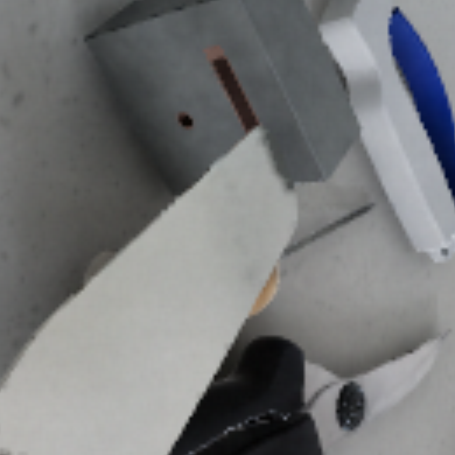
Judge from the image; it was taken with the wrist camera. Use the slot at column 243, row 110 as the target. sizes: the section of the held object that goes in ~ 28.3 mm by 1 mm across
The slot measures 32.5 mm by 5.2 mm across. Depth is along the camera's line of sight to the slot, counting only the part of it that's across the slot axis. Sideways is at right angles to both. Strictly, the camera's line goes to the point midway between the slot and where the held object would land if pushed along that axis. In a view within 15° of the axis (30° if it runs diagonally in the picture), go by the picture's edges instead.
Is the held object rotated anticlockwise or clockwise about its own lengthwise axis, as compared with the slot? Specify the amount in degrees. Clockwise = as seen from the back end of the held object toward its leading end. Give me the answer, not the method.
anticlockwise, 1°

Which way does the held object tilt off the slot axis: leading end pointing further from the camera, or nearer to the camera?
further

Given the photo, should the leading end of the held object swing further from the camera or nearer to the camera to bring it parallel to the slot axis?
nearer

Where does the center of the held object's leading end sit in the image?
(284, 164)

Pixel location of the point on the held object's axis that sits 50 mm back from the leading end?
(231, 239)

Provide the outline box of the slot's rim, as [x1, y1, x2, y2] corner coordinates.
[210, 56, 276, 160]

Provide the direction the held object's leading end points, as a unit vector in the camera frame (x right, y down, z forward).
[0.29, -0.22, 0.93]

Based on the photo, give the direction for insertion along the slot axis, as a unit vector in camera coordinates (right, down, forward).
[0.49, -0.51, 0.70]

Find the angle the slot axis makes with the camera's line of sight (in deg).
45°

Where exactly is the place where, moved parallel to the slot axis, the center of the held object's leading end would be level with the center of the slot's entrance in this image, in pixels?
(297, 147)
